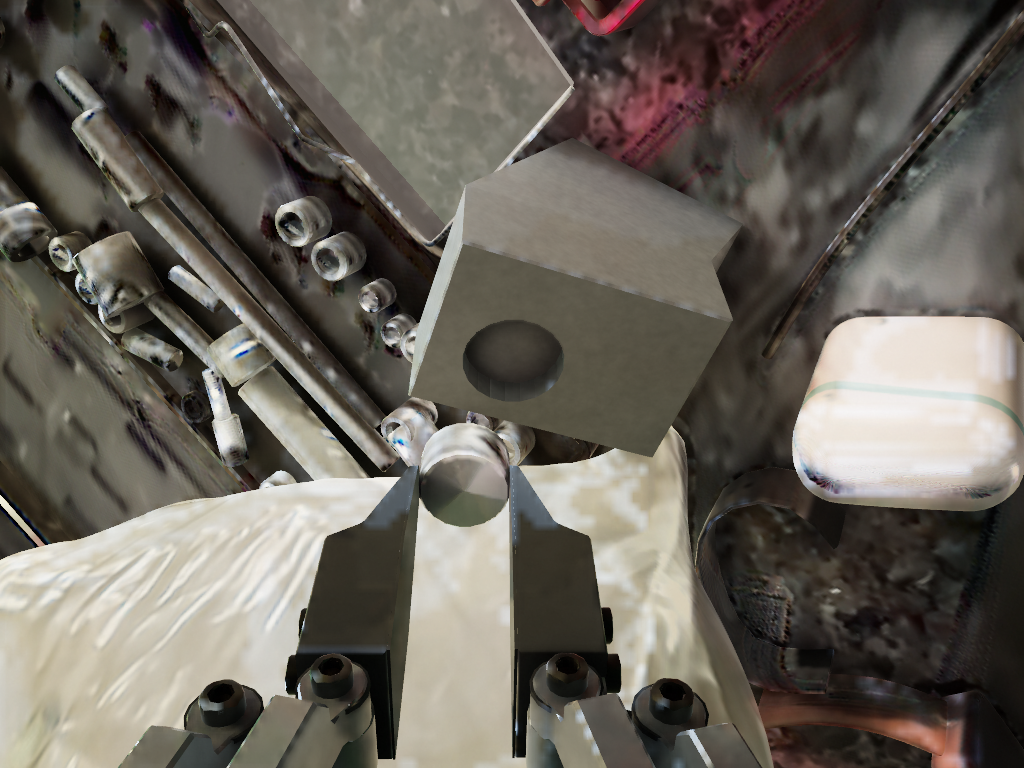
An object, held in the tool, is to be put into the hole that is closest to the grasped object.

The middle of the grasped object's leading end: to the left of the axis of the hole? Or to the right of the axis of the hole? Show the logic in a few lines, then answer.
Leading end at [465, 459], hole at [513, 362]
Gap along the axis ≈ 24.1 mm
Pushed straight in, it lands at [468, 388]
Its miss has a component of 44.1 px left
Scale that way ≈ 4.41 px/mm
Offset = 44.1 / 4.41 = 10.0 mm
=> Left

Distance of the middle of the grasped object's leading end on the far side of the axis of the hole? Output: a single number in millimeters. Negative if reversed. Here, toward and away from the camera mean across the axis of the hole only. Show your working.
Leading end at [465, 459], hole at [513, 362]
Gap along the axis ≈ 24.1 mm
Pushed straight in, it lands at [468, 388]
Its miss has a component of 26.4 px to the far side
Scale that way ≈ 3.52 px/mm
Offset = 26.4 / 3.52 = 7.5 mm
=> 7.5

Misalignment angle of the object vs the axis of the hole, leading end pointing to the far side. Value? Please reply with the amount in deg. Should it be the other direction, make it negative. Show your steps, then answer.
If it were straight, the object would be seen about 42° from end-on
It's seen about 32° from end-on
Its back end leans 42 - 32 = 10° to the near side, so its leading end points to the far side
=> 10
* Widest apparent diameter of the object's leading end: 87 px
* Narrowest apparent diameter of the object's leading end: 73 px
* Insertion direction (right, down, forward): [-0.01, -0.61, 0.79]
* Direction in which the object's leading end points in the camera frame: [-0.02, -0.46, 0.89]
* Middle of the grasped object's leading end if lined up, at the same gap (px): [514, 432]
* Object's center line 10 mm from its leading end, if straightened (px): [464, 493]
